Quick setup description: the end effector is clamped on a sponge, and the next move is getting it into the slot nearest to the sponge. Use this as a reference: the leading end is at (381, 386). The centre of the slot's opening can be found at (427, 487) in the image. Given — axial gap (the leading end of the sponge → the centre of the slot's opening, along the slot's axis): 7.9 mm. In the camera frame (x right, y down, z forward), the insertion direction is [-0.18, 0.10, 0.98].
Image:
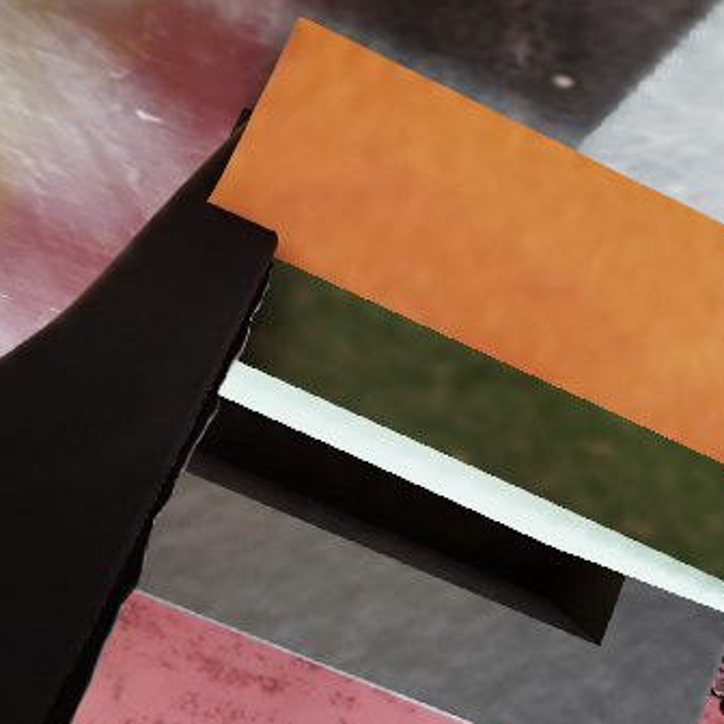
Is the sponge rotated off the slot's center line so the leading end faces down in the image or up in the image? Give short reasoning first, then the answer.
Leading end at (381, 386)
50 mm back along its center line: (461, 387)
If it were straight, that would be at (442, 420)
The difference has a component of 32.3 px up in the image
At about 9.05 px/mm, that's 32.3 / 9.05 = 3.6 mm
Its tail end leans asin(3.6 / 50) = 4° that way, so its leading end points down in the image
Final answer: down
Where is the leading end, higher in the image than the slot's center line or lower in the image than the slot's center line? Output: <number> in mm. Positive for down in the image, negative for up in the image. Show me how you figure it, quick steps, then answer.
Leading end at (381, 386), slot at (427, 487)
Gap along the axis ≈ 7.9 mm
Pushed straight in, it lands at (374, 383)
Its miss has a component of 105.3 px up in the image
Scale that way ≈ 6.55 px/mm
Offset = 105.3 / 6.55 = 16.1 mm
Final answer: -16.1
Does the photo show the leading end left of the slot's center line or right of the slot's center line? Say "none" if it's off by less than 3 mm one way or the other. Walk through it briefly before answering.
Leading end at (381, 386), slot at (427, 487)
Gap along the axis ≈ 7.9 mm
Pushed straight in, it lands at (374, 383)
Its miss has a component of 53.2 px left
Scale that way ≈ 6.38 px/mm
Offset = 53.2 / 6.38 = 8.3 mm
Final answer: left
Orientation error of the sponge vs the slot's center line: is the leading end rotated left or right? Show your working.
Leading end at (381, 386)
50 mm back along its center line: (461, 387)
If it were straight, that would be at (442, 420)
The difference has a component of 20.2 px right
At about 8.76 px/mm, that's 20.2 / 8.76 = 2.3 mm
Its tail end leans asin(2.3 / 50) = 3° that way, so its leading end points left
Final answer: left
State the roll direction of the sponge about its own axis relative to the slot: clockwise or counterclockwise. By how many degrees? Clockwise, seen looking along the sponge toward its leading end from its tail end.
clockwise, 1°
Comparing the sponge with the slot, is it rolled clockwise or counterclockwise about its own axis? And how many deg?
clockwise, 1°
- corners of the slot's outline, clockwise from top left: (250, 324), (656, 499), (600, 646), (183, 474)
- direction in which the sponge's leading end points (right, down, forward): [-0.23, 0.17, 0.96]
